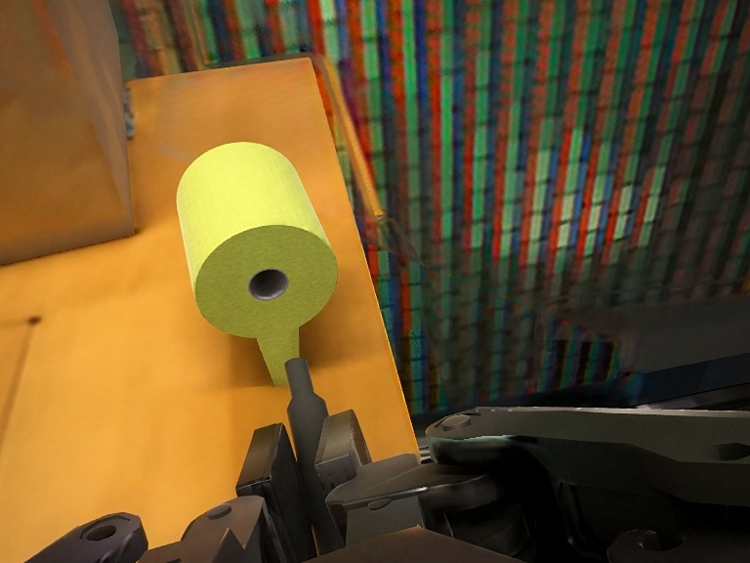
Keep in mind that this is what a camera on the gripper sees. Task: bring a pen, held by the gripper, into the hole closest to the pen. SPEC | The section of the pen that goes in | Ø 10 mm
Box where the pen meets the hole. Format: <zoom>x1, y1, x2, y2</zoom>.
<zoom>110, 240, 410, 540</zoom>
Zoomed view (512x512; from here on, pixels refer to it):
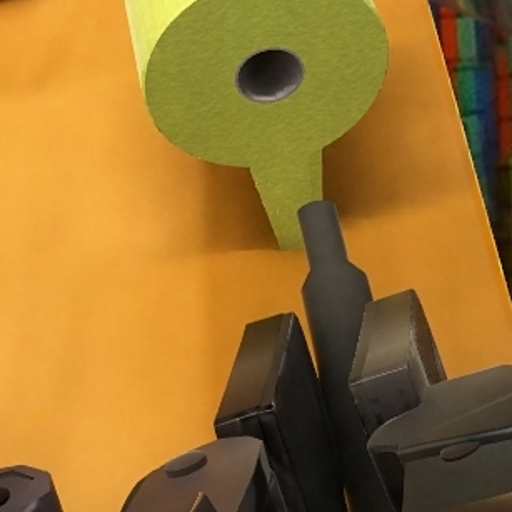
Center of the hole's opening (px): (270, 75)
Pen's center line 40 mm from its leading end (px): (376, 465)
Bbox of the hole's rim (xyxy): [237, 49, 302, 100]
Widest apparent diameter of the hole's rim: 66 px
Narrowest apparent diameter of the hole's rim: 49 px
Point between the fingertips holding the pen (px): (355, 362)
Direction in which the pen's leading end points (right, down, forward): [-0.27, -0.77, 0.58]
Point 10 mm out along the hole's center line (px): (281, 112)
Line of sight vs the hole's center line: 40°
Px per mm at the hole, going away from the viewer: 4.3
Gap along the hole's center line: 36.5 mm
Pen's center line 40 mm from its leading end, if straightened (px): (387, 431)
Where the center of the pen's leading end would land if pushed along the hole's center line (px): (268, 64)

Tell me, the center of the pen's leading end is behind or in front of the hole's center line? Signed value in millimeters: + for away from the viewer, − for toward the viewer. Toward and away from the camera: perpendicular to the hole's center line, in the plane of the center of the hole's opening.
-2.5

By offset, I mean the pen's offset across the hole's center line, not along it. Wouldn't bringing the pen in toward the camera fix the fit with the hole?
No

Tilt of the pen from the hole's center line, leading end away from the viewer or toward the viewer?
Toward

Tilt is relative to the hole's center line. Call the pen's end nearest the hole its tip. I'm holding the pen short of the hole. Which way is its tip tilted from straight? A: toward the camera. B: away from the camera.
A

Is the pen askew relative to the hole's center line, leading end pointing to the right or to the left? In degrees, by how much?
Right, 4°

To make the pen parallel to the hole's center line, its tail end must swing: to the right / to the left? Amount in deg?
Right, 4°
